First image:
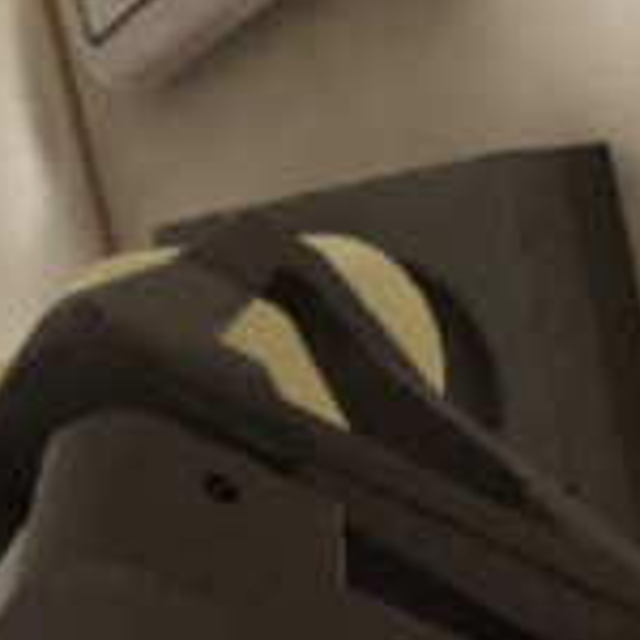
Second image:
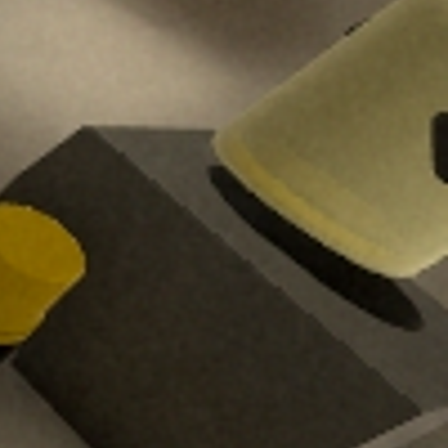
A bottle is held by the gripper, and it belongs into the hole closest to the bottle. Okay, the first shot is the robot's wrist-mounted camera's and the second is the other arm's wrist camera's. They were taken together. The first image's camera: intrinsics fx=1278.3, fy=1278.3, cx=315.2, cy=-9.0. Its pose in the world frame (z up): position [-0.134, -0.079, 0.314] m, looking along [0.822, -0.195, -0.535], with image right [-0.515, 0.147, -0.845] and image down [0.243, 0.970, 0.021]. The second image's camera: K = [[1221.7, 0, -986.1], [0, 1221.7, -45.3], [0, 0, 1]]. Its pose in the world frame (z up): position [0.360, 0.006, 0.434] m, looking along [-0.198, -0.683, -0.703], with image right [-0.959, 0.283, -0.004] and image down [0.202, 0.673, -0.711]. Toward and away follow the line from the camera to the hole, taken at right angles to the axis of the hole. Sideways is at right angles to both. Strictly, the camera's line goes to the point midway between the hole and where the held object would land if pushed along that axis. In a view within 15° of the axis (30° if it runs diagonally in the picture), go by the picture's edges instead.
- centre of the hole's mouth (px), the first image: (376, 395)
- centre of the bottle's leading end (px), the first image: (339, 362)
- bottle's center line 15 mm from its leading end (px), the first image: (283, 375)
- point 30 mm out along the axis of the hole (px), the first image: (263, 434)
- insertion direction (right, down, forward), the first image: [0.57, 0.08, 0.82]
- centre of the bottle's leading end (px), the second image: (301, 206)
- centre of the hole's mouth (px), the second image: (312, 243)
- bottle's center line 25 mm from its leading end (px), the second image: (415, 130)
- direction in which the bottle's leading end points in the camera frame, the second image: [-0.38, 0.75, 0.55]
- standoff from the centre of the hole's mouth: 5.2 mm
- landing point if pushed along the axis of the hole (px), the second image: (279, 220)
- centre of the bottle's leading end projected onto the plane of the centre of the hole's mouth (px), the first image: (356, 357)
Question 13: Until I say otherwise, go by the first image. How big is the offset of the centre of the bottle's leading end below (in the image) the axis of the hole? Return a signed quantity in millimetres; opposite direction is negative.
-6.6
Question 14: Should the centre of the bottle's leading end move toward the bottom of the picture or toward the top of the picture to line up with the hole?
down
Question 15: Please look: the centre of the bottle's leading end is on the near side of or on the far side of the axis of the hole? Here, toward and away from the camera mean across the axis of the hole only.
far side
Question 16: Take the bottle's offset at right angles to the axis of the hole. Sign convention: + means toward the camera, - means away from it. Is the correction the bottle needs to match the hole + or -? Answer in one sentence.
The correction is +.
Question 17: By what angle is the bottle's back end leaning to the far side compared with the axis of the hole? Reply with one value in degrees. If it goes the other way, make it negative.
-1
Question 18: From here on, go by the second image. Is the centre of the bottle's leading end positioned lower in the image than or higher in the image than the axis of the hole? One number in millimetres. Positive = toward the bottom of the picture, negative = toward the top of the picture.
-6.6
